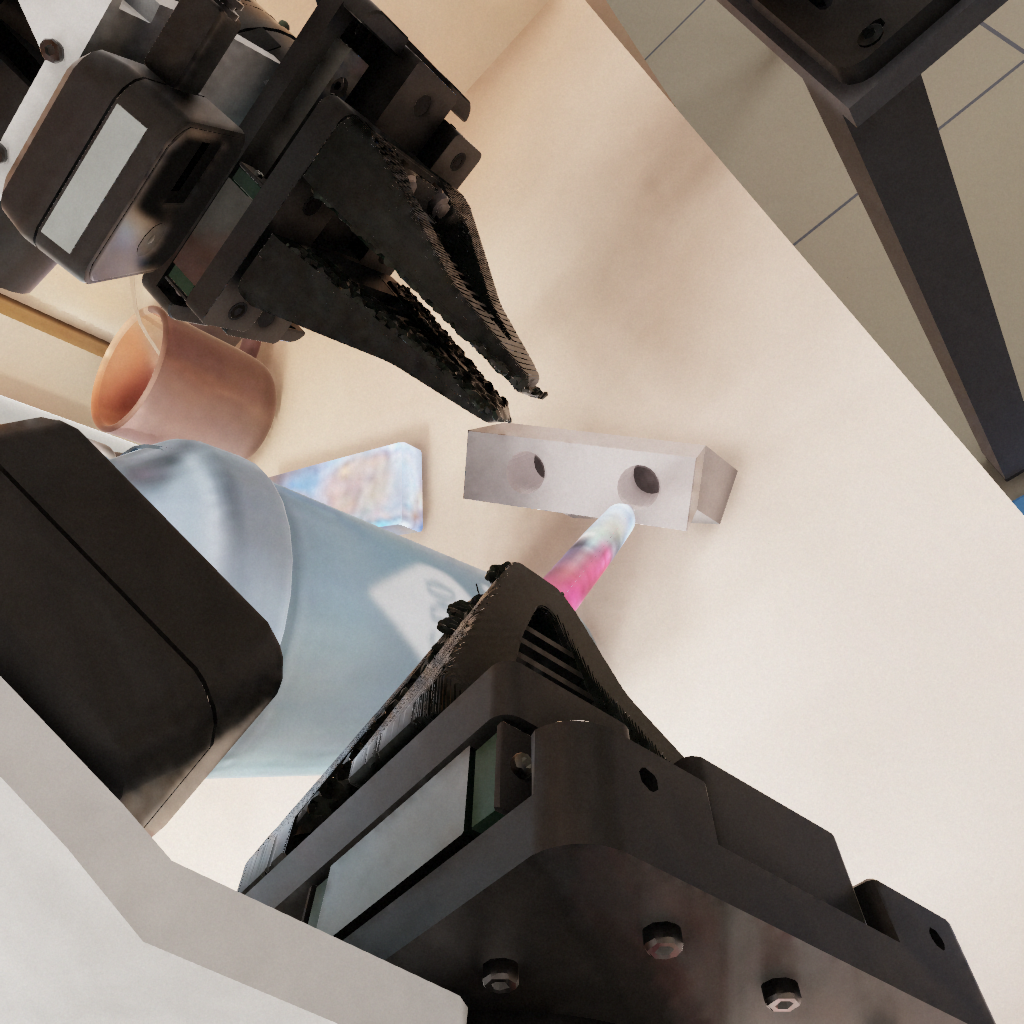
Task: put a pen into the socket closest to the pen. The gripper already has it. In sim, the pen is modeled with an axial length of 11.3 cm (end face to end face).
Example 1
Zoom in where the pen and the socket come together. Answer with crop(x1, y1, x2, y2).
crop(540, 420, 700, 580)
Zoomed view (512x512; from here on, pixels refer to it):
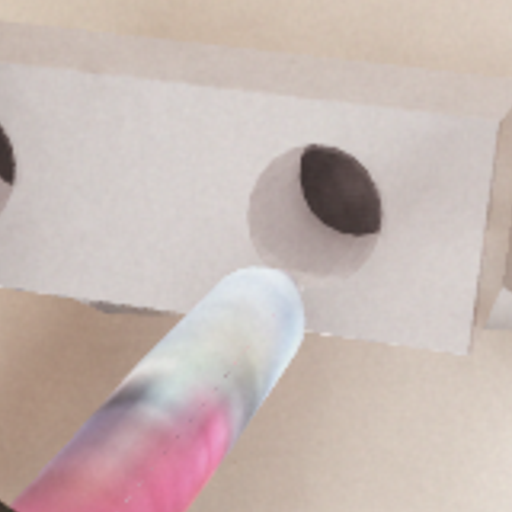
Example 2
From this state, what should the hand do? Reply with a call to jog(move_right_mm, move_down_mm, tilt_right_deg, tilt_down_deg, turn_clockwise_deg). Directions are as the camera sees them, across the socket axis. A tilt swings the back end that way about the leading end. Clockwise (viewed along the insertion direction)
jog(2.7, -7.4, 3, -6, 0)
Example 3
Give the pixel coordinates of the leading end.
x=280, y=289
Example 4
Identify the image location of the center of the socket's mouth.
x=314, y=216
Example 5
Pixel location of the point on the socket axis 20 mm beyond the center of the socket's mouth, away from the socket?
x=284, y=245
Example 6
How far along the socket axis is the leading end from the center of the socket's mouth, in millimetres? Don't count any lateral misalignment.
Can't tell exactly when looking along the axis: roughly 0 to 23 mm. A look from the side would settle it.
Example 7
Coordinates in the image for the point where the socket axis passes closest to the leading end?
x=308, y=221
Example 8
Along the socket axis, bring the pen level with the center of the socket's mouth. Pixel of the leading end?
x=286, y=282
